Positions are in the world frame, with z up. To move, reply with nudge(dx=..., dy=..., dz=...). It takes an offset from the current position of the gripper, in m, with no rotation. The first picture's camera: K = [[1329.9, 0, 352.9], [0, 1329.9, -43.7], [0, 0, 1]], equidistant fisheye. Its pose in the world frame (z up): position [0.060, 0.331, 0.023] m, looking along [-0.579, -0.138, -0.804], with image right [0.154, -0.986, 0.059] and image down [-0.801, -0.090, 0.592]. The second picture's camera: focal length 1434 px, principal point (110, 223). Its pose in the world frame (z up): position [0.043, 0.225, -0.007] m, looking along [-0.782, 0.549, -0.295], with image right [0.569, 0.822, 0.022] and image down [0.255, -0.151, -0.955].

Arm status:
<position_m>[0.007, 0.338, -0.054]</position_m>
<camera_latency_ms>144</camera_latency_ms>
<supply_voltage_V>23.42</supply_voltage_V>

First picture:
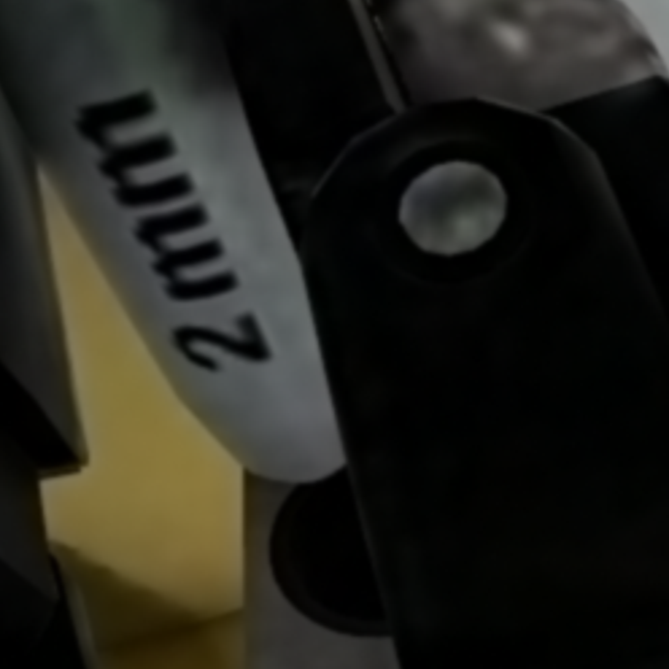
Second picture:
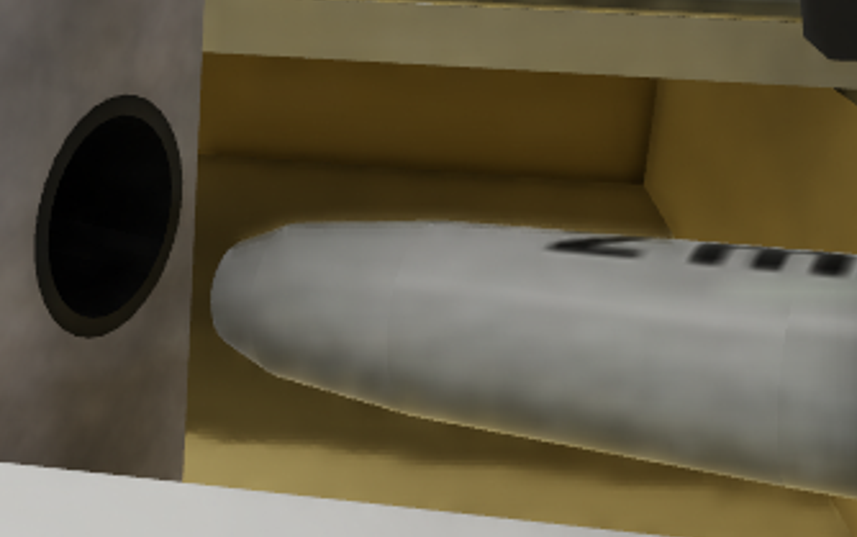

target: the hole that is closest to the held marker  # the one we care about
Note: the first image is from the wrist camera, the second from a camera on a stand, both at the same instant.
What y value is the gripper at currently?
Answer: 0.338 m
